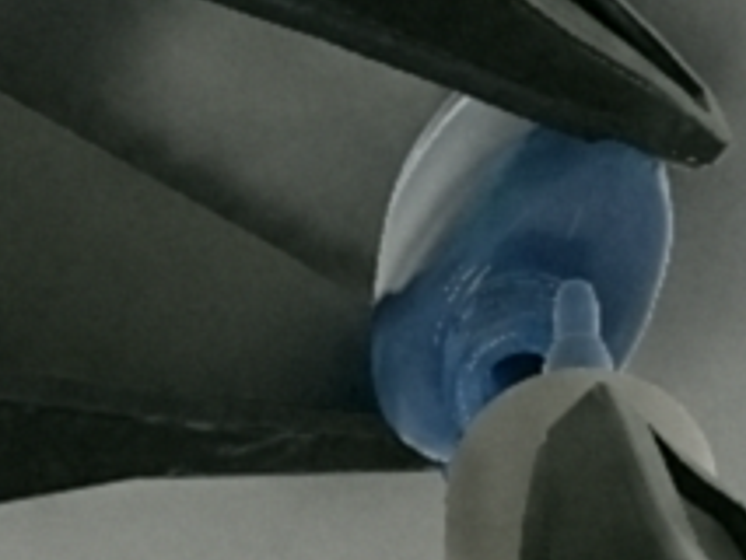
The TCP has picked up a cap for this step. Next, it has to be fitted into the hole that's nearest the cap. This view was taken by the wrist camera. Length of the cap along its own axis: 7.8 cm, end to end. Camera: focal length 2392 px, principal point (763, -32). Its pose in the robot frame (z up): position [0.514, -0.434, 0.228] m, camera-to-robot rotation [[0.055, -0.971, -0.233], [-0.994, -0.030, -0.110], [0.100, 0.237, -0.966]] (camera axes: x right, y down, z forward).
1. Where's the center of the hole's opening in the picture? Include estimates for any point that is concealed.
(524, 391)

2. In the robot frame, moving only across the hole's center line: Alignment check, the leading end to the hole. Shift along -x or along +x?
-x

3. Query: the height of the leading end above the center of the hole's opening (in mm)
2 mm

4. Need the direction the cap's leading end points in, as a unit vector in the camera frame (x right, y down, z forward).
[-0.09, -0.23, 0.97]

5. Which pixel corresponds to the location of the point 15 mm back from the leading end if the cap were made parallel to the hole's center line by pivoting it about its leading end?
(580, 368)

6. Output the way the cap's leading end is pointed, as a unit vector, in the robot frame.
[0.00, -0.01, -1.00]

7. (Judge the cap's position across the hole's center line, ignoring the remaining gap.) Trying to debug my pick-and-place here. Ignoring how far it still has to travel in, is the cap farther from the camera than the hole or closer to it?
Closer

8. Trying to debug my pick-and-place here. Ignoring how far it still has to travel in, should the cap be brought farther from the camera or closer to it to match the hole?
Farther

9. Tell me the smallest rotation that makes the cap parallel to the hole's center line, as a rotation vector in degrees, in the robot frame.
[1, 0, 0]

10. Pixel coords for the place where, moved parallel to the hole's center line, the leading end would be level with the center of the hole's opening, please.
(574, 279)

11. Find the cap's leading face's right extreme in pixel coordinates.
(594, 288)

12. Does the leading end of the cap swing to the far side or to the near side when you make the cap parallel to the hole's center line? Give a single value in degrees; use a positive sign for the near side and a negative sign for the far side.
0

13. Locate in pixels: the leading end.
(575, 289)

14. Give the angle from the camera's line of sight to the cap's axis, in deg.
21°
